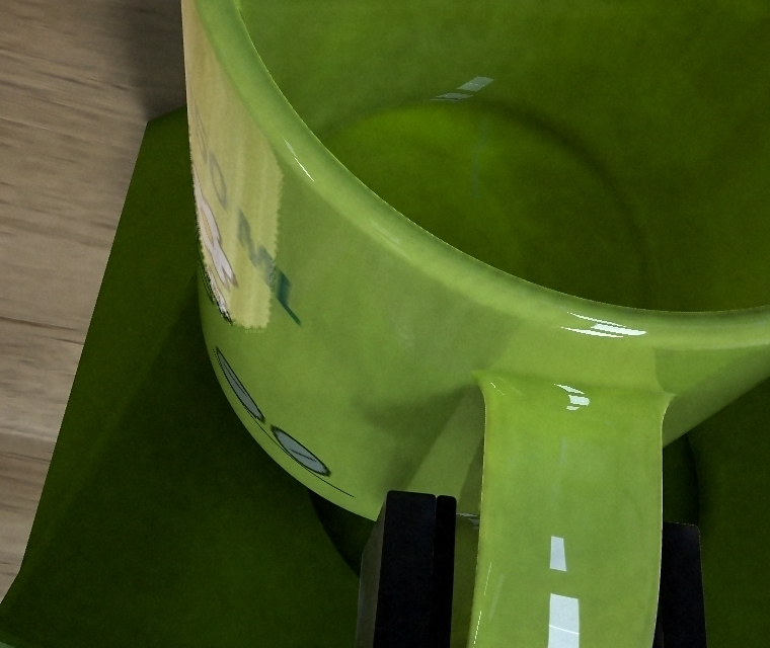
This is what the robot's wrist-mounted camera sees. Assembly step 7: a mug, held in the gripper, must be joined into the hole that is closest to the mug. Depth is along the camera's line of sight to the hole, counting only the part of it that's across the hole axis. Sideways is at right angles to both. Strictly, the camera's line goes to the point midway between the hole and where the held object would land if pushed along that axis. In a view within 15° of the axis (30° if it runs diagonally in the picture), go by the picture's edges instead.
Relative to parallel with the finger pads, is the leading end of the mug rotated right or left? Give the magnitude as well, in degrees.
0.6° left

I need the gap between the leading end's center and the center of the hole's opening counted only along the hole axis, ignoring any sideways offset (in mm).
32.3

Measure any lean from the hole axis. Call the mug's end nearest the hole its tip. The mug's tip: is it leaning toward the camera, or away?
away

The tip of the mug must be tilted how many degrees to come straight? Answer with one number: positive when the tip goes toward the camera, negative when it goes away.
+11.4°

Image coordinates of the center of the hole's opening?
x=519, y=438

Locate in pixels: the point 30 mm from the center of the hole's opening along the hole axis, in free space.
x=570, y=363

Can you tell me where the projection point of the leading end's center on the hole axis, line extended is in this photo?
x=575, y=356

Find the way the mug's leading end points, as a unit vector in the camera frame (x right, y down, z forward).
[-0.25, 0.35, 0.91]

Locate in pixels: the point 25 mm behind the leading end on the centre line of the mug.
x=482, y=231

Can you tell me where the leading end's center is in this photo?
x=451, y=292

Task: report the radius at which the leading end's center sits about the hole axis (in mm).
24.1

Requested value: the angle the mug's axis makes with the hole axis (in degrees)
11.7
